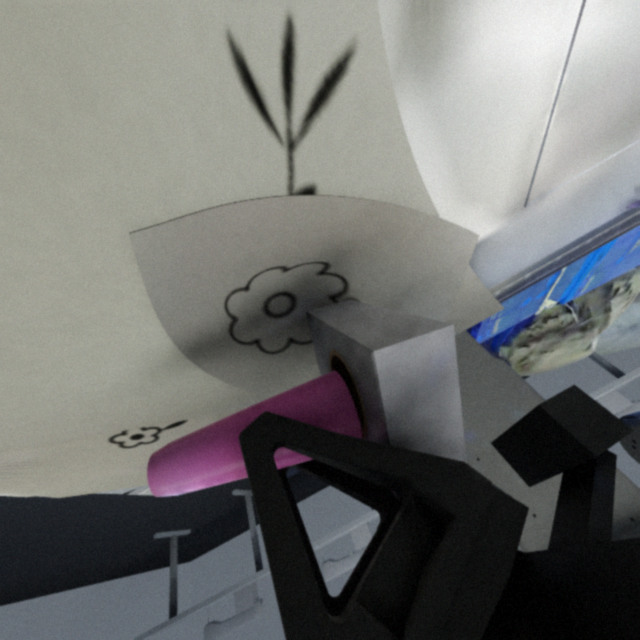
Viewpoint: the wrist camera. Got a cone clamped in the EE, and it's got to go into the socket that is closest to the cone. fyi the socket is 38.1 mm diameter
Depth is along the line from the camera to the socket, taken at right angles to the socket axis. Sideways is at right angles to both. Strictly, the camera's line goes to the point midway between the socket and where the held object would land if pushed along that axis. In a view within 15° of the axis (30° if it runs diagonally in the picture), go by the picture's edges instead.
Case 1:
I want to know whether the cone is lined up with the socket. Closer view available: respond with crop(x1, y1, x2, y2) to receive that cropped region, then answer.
crop(140, 310, 470, 640)
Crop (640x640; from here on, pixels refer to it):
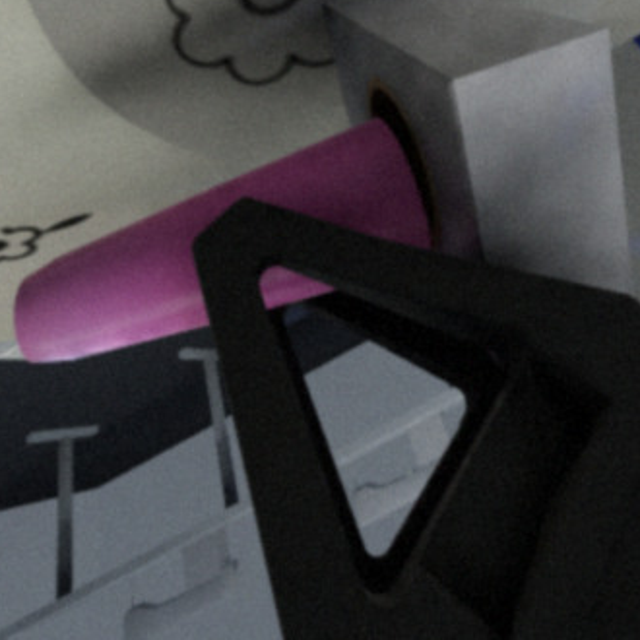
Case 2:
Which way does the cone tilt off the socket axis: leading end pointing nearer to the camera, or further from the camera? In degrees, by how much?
0°
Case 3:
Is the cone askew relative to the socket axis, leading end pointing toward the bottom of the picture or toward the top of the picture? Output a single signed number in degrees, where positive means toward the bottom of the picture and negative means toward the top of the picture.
1
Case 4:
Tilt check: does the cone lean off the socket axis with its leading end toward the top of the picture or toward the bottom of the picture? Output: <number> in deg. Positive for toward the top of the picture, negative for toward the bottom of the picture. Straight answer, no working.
-1
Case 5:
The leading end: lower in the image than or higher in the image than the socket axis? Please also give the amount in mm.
Lower, 6 mm
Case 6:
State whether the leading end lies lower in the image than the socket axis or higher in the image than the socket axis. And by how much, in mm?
Lower, 6 mm
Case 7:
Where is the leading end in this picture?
(398, 188)
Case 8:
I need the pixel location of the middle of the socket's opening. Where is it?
(399, 159)
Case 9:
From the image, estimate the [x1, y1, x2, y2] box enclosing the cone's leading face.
[371, 117, 431, 264]
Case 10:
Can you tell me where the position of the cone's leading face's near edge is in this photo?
(416, 183)
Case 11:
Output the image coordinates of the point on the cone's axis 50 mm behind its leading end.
(197, 259)
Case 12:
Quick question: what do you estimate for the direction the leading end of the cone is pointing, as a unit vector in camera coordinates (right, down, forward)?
[0.94, -0.25, 0.23]
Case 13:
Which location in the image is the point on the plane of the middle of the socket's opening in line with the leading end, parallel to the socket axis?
(408, 183)
